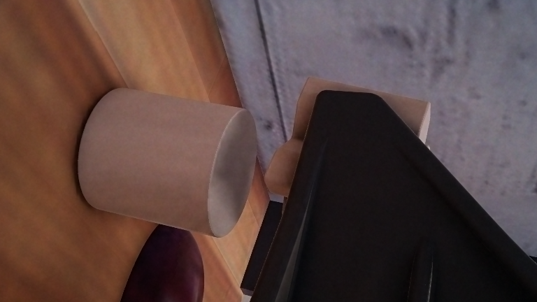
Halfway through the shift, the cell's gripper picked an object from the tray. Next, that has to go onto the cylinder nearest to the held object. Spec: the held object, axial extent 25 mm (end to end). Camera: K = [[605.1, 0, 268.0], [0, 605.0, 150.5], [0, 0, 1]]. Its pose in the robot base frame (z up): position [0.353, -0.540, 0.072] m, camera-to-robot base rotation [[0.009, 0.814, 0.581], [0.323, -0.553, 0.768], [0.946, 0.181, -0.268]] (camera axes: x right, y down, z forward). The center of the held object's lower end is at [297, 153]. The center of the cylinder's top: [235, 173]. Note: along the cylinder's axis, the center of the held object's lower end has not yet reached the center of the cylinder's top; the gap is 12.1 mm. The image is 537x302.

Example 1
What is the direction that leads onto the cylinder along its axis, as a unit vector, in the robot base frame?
[0.00, 0.00, -1.00]
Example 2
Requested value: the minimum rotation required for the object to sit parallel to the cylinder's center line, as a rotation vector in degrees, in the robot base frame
[-7, 0, 0]
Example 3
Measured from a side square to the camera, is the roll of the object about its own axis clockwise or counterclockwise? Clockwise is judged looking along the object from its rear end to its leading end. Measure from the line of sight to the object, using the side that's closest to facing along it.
clockwise
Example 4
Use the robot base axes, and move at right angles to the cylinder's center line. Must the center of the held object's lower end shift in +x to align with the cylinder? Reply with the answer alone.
yes
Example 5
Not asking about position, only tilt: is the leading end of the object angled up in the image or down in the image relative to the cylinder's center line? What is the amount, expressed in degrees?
up, 4.0°
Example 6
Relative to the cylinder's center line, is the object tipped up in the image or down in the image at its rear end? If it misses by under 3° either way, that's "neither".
down
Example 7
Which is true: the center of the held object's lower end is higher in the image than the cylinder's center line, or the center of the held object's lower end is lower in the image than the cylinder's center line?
higher
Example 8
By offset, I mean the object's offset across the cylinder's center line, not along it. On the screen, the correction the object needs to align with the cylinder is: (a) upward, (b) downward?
(b) downward
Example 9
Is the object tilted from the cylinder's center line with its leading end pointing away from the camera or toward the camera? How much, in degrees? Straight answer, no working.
away, 5.9°
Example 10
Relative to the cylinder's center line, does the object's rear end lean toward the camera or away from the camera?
toward
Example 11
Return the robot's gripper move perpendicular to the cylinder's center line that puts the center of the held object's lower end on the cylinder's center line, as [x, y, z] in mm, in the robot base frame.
[4.2, -5.7, 0.0]
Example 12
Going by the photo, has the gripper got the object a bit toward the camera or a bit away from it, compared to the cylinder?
A bit away from the camera, 1.8 mm.
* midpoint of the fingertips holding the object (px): [357, 124]
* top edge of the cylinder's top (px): [248, 109]
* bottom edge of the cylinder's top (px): [222, 238]
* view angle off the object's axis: 71.3°
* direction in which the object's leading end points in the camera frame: [-0.90, -0.24, 0.37]
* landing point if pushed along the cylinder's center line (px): [244, 143]
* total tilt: 7.1°
